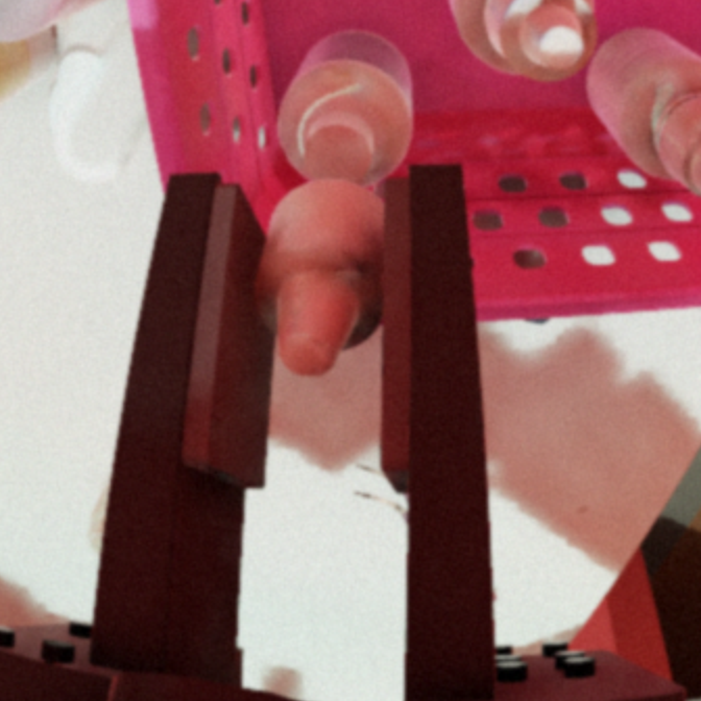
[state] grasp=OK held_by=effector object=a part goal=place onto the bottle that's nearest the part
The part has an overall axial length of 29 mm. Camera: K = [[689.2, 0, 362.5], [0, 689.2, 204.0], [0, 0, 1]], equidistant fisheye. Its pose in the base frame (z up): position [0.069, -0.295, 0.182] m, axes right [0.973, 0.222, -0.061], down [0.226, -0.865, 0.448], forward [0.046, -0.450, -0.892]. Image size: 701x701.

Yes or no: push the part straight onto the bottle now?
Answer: No. Shift the part 2.4 mm to the left and 1.6 mm away from the viewer. Then guide it straight on.
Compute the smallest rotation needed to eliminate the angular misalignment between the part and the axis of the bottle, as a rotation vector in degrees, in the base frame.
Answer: [-1, 1, 0]
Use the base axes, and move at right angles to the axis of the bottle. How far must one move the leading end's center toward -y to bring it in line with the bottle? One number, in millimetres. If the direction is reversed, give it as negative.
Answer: 1.6
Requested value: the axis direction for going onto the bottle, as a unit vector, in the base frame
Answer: [0.00, 0.00, -1.00]
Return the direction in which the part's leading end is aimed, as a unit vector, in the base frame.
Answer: [0.01, 0.02, -1.00]
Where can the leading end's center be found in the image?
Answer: [333, 236]
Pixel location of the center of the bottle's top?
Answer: [336, 157]
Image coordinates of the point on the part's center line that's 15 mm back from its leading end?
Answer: [321, 291]
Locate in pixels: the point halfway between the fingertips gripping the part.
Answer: [326, 224]
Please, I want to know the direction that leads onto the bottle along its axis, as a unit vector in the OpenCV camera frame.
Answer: [0.06, -0.45, 0.89]
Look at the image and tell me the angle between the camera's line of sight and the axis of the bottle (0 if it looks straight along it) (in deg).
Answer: 23°
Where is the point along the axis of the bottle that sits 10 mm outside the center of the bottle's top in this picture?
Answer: [331, 178]
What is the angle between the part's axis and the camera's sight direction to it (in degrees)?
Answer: 31°
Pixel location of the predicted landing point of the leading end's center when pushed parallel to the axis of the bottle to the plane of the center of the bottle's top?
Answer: [350, 152]
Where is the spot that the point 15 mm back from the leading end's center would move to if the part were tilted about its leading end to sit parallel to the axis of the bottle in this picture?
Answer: [322, 290]
